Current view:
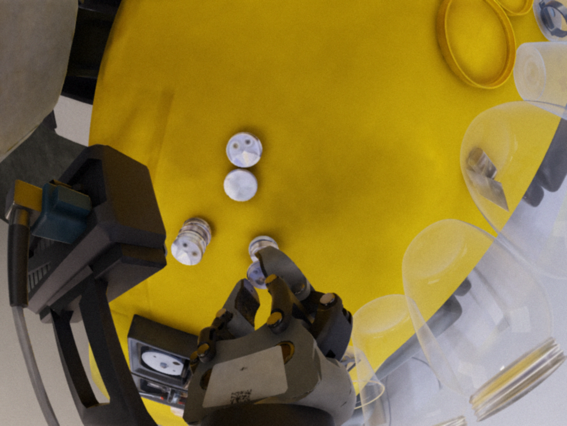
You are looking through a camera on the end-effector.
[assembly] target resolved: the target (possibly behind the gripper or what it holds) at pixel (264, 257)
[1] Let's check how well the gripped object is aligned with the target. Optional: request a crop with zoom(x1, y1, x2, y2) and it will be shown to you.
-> zoom(200, 200, 300, 300)
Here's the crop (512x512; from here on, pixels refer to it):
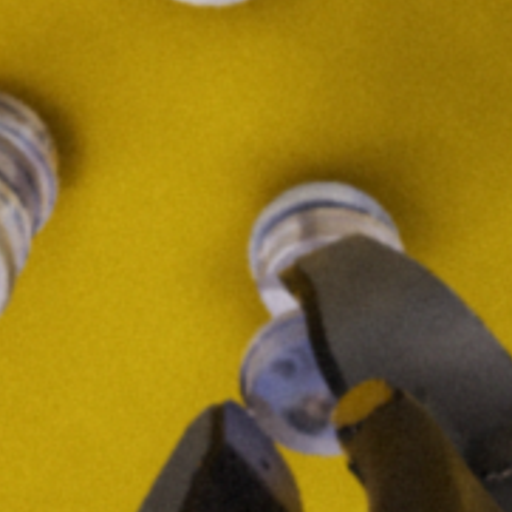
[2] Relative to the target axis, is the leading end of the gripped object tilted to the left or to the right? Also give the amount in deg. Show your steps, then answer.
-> Leading end at (324, 371)
10 mm back along its center line: (327, 412)
If it were straight, that would be at (322, 417)
The difference has a component of 4.2 px to the right
At about 6.84 px/mm, that's 4.2 / 6.84 = 0.6 mm
Its back end leans asin(0.6 / 10) = 3° that way, so its leading end points to the left
Answer: Left, 3°
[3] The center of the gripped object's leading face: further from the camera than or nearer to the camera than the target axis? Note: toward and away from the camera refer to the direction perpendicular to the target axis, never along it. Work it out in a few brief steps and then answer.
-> Leading end at (324, 371), target at (331, 292)
Gap along the axis ≈ 21.3 mm
Pushed straight on, it lands at (328, 284)
Its miss has a component of 7.6 px nearer to the camera
Scale that way ≈ 4.72 px/mm
Offset = 7.6 / 4.72 = 1.6 mm
Answer: Nearer
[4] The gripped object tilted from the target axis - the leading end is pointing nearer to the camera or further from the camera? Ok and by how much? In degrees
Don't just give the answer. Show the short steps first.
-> Leading end at (324, 371)
10 mm back along its center line: (327, 412)
If it were straight, that would be at (322, 417)
The difference has a component of 4.6 px nearer to the camera
At about 4.88 px/mm, that's 4.6 / 4.88 = 0.9 mm
Its back end leans asin(0.9 / 10) = 5° that way, so its leading end points further from the camera
Answer: Further, 5°
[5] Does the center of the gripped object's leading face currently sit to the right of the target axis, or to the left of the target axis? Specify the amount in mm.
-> Left, 0.5 mm
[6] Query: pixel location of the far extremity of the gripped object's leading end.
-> (322, 436)
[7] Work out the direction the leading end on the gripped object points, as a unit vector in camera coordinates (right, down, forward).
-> [-0.10, -0.41, 0.91]
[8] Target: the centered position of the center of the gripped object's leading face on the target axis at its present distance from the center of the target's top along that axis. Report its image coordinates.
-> (327, 379)
